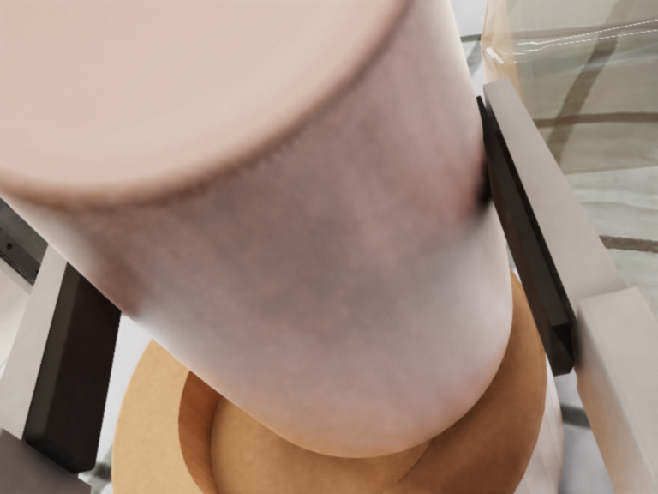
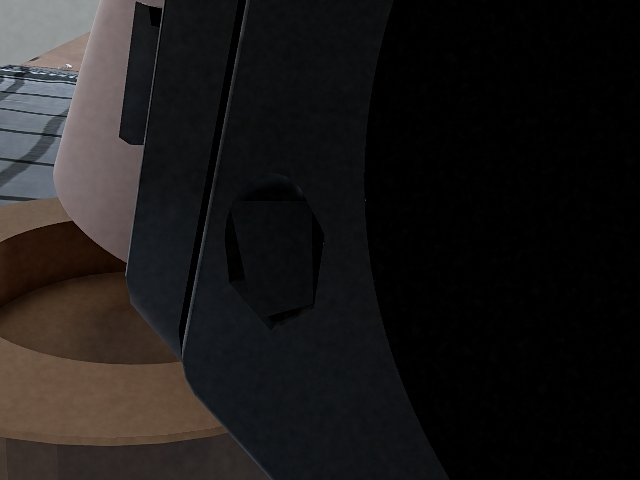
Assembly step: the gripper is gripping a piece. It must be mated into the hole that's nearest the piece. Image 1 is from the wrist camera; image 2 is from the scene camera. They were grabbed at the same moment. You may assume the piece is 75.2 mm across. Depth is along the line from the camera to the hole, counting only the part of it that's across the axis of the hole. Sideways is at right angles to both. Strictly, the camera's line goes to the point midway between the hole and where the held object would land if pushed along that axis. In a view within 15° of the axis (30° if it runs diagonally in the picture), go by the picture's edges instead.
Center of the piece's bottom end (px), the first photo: [359, 304]
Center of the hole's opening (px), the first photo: [308, 374]
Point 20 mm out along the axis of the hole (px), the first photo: [278, 334]
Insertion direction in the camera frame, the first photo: [0.36, 0.64, 0.68]
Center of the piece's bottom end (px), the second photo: [202, 203]
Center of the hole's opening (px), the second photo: [144, 273]
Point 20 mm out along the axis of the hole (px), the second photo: [147, 197]
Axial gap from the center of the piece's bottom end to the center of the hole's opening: 14.0 mm
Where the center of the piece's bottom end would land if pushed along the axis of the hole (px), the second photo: [199, 250]
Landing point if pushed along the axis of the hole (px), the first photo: [376, 334]
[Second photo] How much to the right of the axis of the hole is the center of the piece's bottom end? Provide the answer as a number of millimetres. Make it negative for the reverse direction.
13.6
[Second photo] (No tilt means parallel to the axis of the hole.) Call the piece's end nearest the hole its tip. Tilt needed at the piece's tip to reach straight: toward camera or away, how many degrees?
Toward, 13°
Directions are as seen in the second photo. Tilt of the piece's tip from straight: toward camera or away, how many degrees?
Away, 13°
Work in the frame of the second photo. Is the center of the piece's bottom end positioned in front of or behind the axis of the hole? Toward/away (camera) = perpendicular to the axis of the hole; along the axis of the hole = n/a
Behind
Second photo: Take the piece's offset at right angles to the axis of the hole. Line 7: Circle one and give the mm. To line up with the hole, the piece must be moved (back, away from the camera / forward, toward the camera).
Forward, toward the camera, 16.1 mm
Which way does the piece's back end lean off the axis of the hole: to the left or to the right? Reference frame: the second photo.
Right
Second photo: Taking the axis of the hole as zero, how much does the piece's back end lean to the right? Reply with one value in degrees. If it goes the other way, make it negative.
13
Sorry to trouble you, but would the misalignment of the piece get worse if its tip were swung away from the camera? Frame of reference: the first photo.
Yes
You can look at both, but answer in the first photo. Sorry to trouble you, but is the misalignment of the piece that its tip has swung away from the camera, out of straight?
Yes
